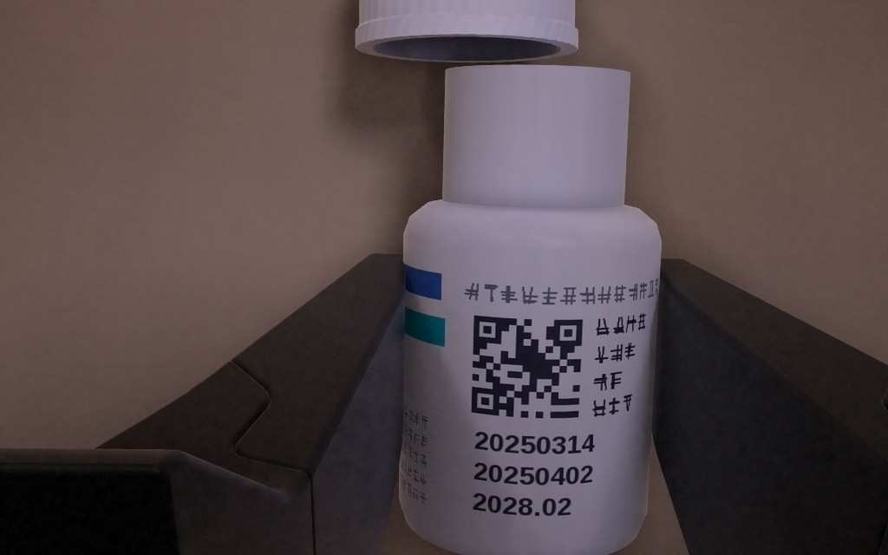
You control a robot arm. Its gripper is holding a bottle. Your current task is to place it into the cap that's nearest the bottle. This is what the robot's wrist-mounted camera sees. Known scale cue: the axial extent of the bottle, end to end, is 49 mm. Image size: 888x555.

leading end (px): (537, 72)
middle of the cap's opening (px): (466, 49)
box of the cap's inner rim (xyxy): [371, 36, 561, 60]
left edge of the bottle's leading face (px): (445, 70)
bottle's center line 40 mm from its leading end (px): (523, 446)
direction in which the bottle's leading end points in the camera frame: [0.02, -0.99, -0.14]
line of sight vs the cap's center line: 83°
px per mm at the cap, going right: 8.9
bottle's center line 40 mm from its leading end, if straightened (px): (530, 450)
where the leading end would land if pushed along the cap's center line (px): (537, 39)
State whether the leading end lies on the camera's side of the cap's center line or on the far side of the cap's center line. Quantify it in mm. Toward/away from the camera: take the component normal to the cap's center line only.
camera's side, 8.4 mm
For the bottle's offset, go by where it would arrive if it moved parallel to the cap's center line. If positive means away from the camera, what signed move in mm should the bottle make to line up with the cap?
+8.4 mm
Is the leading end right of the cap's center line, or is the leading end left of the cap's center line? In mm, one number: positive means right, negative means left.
7.6
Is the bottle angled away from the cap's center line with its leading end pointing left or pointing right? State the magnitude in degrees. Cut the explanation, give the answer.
right, 1°
